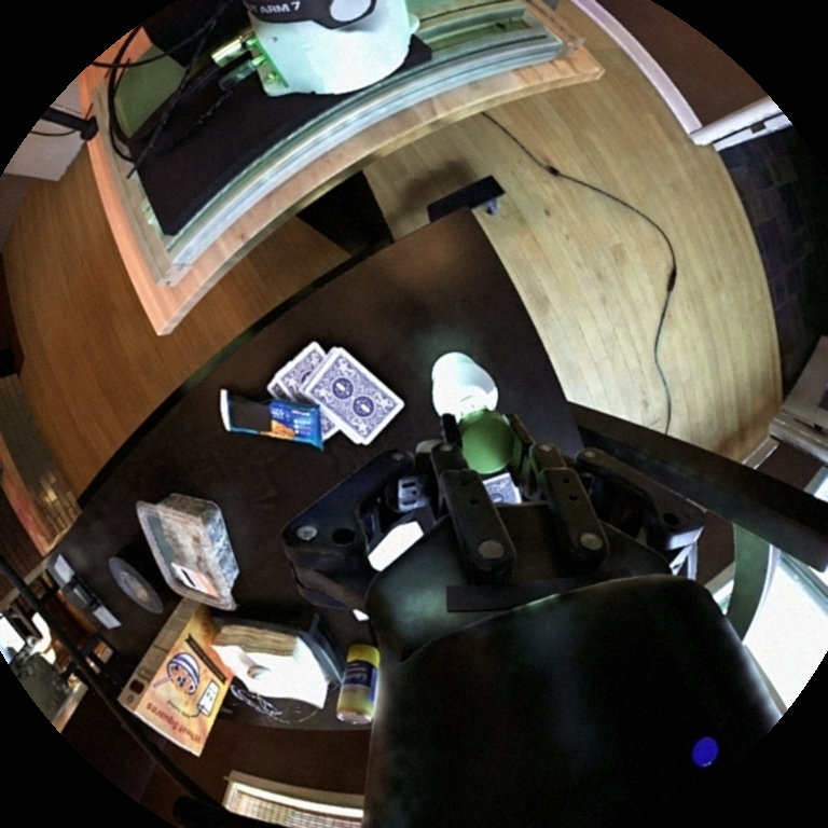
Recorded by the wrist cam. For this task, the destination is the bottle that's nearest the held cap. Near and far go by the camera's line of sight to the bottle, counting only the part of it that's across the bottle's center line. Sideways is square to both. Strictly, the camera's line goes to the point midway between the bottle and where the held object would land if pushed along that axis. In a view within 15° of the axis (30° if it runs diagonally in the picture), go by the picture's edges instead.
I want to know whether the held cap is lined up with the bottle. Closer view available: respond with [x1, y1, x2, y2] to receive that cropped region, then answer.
[420, 360, 530, 470]
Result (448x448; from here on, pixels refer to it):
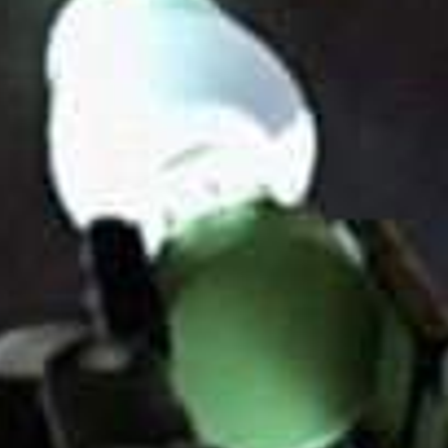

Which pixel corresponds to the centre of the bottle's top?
(238, 267)

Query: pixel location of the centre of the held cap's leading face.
(249, 305)

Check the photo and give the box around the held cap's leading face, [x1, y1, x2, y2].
[136, 196, 358, 408]

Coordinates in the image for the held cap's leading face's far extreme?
(290, 398)

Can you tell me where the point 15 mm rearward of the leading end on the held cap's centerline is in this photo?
(271, 353)

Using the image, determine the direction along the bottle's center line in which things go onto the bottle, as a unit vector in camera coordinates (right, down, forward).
[0.03, -0.30, 0.95]

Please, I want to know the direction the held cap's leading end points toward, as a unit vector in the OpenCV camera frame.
[0.03, -0.29, 0.96]

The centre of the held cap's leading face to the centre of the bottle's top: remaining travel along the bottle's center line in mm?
23.6 mm

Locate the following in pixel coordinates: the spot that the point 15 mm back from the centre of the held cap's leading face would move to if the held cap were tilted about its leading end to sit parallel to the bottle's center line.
(270, 354)

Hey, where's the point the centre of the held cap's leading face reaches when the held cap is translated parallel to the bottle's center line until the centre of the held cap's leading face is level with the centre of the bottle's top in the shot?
(221, 243)

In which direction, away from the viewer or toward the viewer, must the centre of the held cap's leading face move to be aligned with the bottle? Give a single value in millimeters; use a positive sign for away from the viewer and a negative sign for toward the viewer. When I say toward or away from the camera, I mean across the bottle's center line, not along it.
+4.2

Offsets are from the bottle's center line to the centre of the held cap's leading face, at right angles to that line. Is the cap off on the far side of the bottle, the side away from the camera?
No

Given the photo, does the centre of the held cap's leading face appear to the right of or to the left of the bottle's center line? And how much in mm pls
Left, 0.8 mm

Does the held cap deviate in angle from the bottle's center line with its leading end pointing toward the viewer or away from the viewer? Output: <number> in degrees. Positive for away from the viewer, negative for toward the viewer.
0
